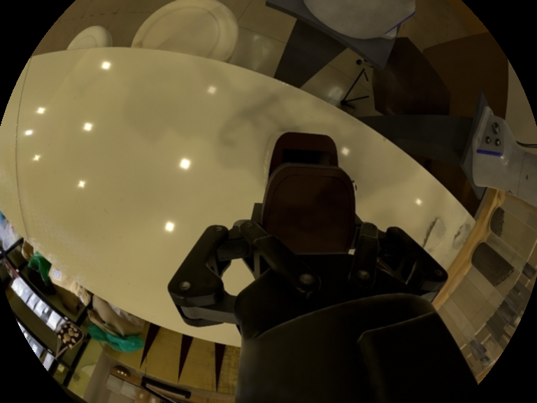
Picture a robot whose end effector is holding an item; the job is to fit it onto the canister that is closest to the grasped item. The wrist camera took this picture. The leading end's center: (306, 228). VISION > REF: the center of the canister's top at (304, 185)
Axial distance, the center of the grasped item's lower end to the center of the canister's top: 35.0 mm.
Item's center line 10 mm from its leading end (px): (309, 234)
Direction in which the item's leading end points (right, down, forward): [0.01, -0.25, 0.97]
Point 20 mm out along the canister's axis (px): (310, 192)
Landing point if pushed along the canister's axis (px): (297, 211)
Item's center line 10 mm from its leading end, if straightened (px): (310, 235)
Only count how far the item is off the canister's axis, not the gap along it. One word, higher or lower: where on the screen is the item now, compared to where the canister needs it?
lower
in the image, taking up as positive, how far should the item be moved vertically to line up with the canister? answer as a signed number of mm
+24 mm
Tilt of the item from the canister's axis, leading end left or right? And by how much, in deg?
Right, 5 deg
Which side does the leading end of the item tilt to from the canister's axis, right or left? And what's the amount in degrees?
Right, 5 deg
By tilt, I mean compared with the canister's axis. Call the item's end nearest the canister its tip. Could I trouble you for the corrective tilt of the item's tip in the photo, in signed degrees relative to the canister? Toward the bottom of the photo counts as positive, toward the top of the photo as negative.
-6°
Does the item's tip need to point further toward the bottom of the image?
No
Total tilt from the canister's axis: 8 deg
